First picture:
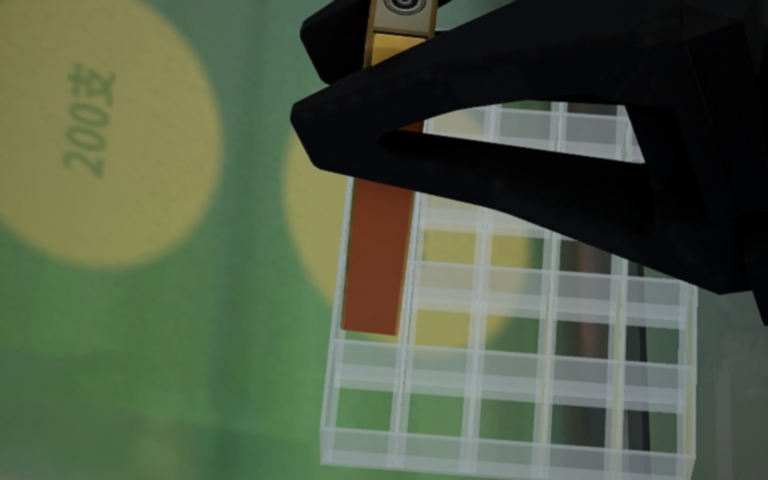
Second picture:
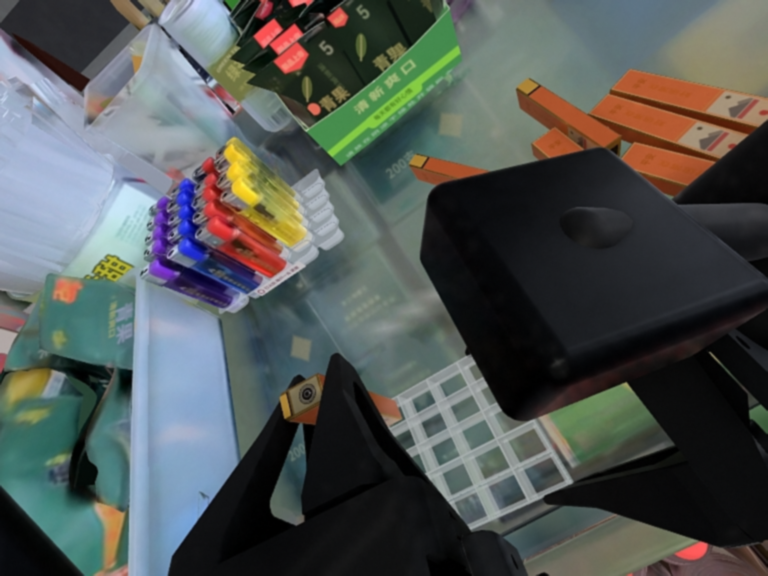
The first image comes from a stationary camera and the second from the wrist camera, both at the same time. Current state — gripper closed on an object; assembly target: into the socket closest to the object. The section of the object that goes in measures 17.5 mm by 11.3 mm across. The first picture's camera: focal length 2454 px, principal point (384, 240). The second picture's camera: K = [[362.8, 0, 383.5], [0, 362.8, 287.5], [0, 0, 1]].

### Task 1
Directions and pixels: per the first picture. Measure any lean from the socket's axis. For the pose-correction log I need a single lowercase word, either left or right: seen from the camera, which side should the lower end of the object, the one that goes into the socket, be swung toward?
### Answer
right
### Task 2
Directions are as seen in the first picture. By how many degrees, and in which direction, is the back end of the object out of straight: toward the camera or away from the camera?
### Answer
4°, away from the camera
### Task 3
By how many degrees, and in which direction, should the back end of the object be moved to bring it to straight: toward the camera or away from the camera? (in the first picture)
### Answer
4°, toward the camera
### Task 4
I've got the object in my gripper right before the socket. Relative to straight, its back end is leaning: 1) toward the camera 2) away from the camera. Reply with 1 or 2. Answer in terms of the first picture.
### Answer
2
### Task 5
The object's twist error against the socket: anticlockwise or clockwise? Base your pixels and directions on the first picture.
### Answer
The twist error is clockwise.
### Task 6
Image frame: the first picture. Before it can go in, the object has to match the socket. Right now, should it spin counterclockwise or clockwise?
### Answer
counterclockwise
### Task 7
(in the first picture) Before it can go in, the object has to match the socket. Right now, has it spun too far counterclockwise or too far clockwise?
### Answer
clockwise
